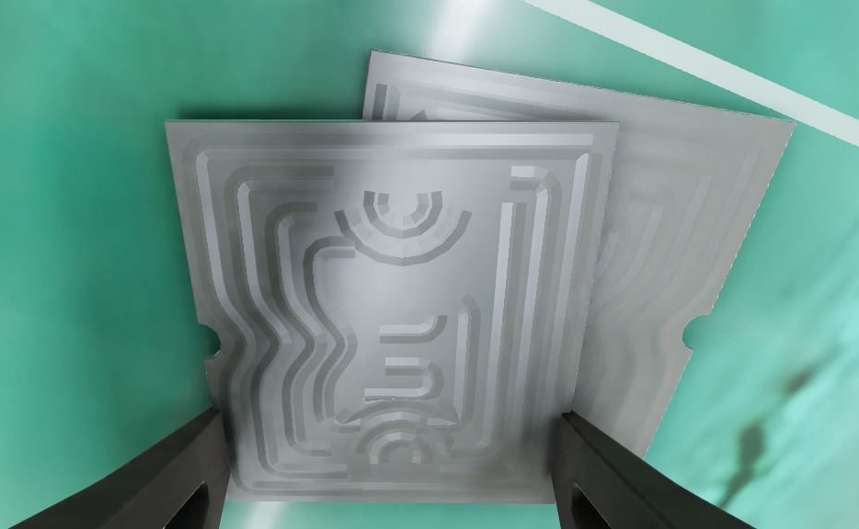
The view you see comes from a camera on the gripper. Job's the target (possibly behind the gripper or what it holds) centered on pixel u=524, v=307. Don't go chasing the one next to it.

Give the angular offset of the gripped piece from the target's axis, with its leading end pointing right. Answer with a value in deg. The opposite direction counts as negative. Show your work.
Leading end at x=390, y=338
10 mm back along its center line: x=390, y=369
If it were straight, that would be at x=390, y=369
The difference has a component of 0.8 px left
At about 5.88 px/mm, that's 0.8 / 5.88 = 0.1 mm
Its rear end leans asin(0.1 / 10) = 1° that way, so its leading end points right
Final answer: +1
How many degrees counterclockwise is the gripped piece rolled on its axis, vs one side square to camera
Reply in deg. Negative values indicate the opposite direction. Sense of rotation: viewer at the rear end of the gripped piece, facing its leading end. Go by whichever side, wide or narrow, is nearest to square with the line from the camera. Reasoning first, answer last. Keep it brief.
Across its leading end, its midline runs from x=204, y=336 to x=579, y=339
Square to the camera, that would run from x=203, y=333 to x=578, y=342
So it's rolled about 1° counterclockwise
Final answer: +1
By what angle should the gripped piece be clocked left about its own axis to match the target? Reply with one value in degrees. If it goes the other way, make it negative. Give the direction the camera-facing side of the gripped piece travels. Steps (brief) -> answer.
Across its leading end, its midline runs from x=204, y=336 to x=579, y=339
Matched to the target, that would run from x=202, y=310 to x=572, y=364
So it's rolled about 9° left
Final answer: -9
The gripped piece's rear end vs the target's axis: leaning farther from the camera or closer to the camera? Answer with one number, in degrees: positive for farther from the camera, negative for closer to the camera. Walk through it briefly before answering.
Leading end at x=390, y=338
10 mm back along its center line: x=390, y=369
If it were straight, that would be at x=390, y=369
The difference has a component of 0.2 px farther from the camera
At about 4.99 px/mm, that's 0.2 / 4.99 = 0.0 mm
Its rear end leans asin(0.0 / 10) = 0° that way
Final answer: 0
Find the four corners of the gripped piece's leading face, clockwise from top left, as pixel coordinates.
x=167, y=118, x=615, y=119, x=553, y=497, x=230, y=494
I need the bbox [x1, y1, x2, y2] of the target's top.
[313, 45, 801, 489]
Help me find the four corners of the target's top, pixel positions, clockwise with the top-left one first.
x=368, y=45, x=801, y=120, x=632, y=489, x=313, y=449
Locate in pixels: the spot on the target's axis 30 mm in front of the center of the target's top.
x=571, y=412
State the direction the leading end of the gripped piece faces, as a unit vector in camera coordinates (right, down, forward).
[0.01, -0.42, 0.91]
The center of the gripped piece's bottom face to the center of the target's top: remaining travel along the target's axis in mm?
2.7 mm
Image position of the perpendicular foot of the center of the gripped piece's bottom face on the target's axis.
x=527, y=314
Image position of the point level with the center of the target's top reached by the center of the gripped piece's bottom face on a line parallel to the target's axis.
x=390, y=330
